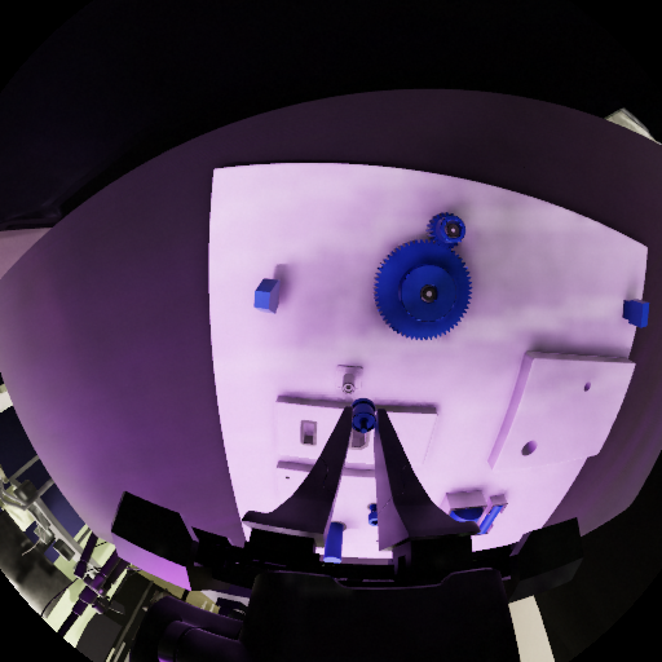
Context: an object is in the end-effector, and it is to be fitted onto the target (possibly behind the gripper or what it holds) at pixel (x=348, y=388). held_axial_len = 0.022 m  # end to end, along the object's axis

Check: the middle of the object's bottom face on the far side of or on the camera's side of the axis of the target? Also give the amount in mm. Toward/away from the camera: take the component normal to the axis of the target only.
far side, 2.5 mm
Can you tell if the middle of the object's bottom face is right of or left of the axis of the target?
right
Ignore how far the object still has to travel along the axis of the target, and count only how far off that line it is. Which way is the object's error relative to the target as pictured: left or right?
Right
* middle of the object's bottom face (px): (362, 408)
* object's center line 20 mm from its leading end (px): (364, 428)
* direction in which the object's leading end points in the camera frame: [0.07, -0.28, 0.96]
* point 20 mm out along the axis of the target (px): (347, 405)
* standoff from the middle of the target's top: 19.3 mm
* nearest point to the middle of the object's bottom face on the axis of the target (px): (347, 404)
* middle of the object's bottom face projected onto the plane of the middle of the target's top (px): (362, 392)
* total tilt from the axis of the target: 1°
